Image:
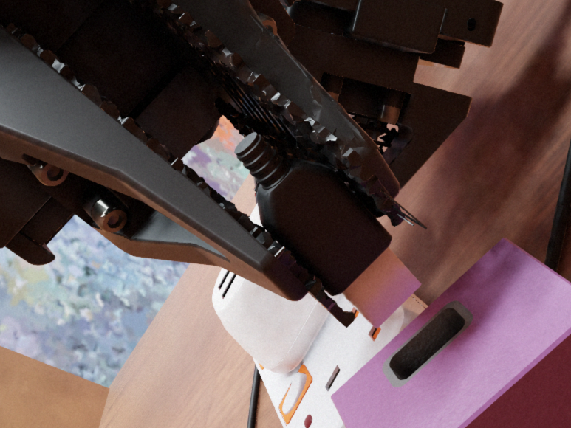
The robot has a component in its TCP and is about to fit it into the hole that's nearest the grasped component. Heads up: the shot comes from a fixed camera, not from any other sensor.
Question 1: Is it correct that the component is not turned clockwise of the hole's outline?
Yes
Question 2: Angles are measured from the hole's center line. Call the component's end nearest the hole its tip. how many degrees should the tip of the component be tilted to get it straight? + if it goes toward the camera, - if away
+3°
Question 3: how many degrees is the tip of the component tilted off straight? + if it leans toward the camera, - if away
-3°
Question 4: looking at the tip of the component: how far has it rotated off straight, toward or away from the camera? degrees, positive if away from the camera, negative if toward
+3°
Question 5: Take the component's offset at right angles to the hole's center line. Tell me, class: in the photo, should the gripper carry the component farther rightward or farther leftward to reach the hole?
It should carry it farther leftward.
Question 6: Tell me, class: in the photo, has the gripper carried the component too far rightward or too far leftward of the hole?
It has carried it too far rightward.
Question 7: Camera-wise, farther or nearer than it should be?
Nearer
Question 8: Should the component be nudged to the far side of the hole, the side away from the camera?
Yes
